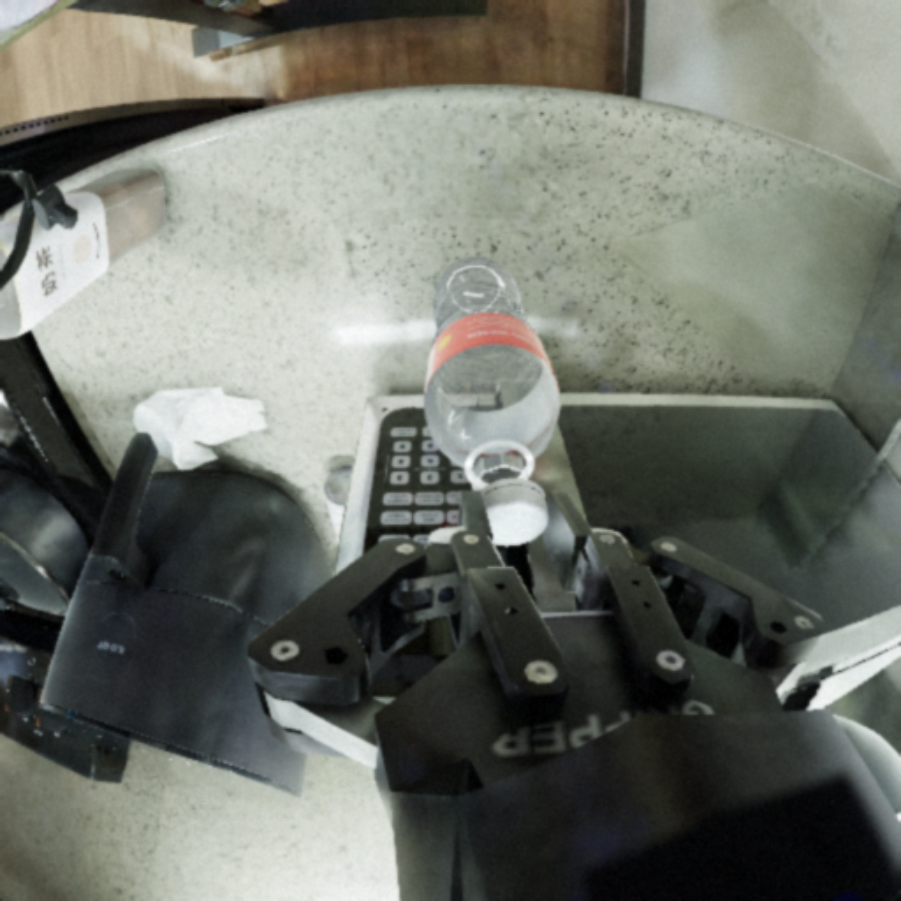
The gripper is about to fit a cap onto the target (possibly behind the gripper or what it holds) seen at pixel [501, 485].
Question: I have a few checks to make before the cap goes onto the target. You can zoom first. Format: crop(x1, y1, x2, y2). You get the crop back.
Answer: crop(450, 380, 630, 560)
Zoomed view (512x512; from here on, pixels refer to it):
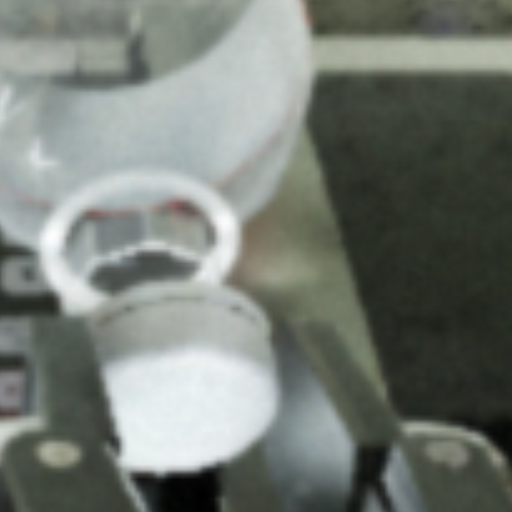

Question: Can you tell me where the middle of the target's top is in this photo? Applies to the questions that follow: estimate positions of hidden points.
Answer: (144, 301)

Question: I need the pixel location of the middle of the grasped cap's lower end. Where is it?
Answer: (168, 348)

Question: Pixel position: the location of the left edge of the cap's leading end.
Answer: (65, 362)

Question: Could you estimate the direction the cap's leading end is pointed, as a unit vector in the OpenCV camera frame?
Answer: [-0.02, -0.68, 0.73]

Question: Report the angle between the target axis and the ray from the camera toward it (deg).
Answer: 47

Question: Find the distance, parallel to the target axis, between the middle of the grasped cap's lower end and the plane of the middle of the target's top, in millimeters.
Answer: 6.6 mm

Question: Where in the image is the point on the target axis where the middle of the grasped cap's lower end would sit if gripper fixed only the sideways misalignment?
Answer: (149, 337)

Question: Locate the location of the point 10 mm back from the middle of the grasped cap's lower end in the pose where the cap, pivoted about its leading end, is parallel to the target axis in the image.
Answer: (176, 405)

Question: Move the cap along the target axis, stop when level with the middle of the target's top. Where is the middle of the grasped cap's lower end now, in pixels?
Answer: (163, 312)

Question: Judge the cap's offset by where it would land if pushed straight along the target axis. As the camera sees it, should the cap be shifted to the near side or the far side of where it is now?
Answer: the near side

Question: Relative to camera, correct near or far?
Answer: Near

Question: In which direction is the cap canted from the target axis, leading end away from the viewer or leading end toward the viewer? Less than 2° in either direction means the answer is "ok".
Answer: ok
